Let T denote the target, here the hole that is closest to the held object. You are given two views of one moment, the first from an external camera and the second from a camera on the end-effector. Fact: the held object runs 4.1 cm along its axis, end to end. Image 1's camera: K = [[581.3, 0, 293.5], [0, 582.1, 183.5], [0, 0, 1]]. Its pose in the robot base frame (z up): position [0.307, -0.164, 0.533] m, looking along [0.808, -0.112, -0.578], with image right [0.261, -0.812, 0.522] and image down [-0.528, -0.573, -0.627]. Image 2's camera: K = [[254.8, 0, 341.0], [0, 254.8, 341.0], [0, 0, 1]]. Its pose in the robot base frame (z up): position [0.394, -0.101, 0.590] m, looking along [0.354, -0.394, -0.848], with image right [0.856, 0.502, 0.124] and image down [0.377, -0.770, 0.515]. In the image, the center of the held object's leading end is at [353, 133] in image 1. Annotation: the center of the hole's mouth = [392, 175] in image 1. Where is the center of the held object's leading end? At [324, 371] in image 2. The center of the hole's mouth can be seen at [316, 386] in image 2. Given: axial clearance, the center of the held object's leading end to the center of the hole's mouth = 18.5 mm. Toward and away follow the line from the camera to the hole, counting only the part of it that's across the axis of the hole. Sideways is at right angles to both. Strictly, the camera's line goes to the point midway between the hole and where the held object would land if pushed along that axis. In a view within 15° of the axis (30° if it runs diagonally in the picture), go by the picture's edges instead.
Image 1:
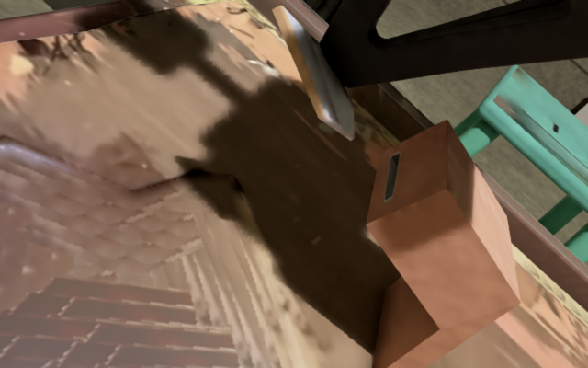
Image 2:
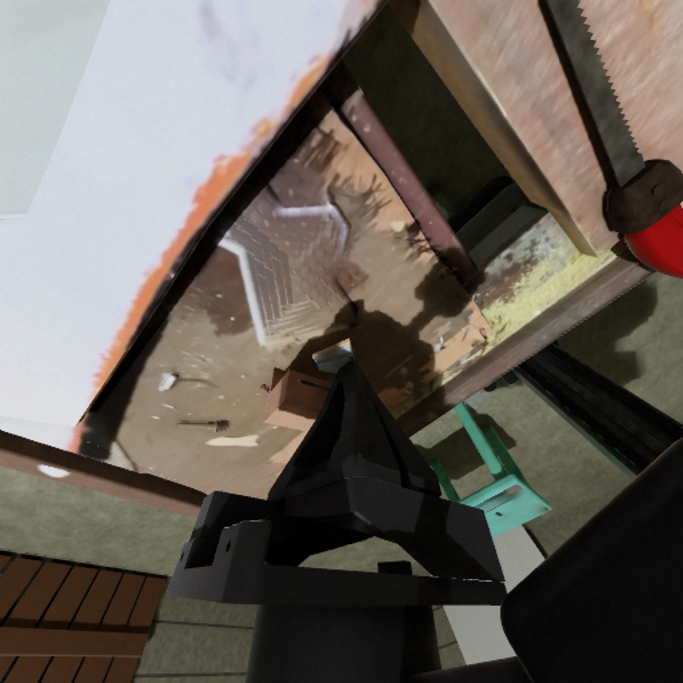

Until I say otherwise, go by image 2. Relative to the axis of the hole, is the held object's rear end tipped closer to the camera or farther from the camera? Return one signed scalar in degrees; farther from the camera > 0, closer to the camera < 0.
-11
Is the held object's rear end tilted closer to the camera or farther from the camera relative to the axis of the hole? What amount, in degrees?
closer, 11°
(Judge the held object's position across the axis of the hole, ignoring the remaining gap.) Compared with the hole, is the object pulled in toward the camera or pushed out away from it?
Pulled in
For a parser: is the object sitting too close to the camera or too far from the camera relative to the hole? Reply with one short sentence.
It is too close to the camera.
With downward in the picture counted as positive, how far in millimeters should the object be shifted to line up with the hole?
+3.7 mm
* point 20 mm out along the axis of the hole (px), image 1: [356, 121]
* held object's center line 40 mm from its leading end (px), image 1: [279, 12]
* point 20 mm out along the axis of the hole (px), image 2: [330, 373]
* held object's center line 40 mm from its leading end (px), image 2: [347, 341]
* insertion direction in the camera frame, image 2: [-0.51, 0.53, 0.67]
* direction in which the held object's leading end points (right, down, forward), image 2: [-0.35, 0.50, 0.79]
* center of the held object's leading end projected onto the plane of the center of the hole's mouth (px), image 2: [312, 383]
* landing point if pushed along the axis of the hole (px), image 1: [387, 183]
